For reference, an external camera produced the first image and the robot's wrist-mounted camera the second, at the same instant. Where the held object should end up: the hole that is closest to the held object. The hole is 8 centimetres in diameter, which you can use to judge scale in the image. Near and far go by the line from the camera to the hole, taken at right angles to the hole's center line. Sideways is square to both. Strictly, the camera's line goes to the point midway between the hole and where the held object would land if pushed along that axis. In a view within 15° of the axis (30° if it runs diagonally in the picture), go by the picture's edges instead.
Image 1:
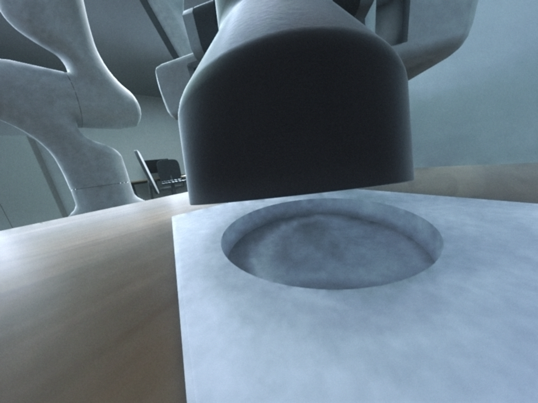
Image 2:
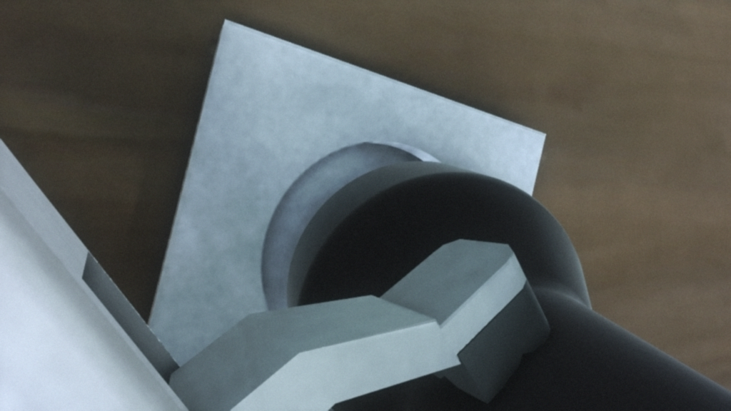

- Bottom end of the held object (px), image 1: [291, 192]
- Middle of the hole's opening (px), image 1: [313, 221]
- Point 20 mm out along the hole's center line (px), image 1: [310, 175]
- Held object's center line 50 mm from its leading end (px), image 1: [278, 72]
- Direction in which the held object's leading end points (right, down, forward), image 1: [0.11, 0.99, 0.05]
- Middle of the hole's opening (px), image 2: [381, 261]
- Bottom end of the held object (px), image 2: [414, 287]
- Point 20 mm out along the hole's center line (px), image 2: [407, 272]
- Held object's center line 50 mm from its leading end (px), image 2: [486, 365]
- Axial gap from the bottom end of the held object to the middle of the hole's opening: 13.7 mm
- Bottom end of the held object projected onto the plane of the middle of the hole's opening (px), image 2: [396, 278]
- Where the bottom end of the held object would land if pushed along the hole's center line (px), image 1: [294, 222]
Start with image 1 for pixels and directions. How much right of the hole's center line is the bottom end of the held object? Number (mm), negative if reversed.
-8.2
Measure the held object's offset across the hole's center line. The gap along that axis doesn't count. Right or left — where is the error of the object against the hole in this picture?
Left
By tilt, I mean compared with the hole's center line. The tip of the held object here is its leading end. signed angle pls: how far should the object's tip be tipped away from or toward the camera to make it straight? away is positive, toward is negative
+11°
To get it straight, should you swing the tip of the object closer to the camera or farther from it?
farther
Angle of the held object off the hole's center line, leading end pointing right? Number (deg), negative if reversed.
+1
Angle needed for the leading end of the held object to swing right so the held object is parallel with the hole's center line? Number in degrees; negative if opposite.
-1
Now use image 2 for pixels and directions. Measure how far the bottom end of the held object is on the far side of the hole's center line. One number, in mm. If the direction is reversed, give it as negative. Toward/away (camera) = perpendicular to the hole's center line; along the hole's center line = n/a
+7.6
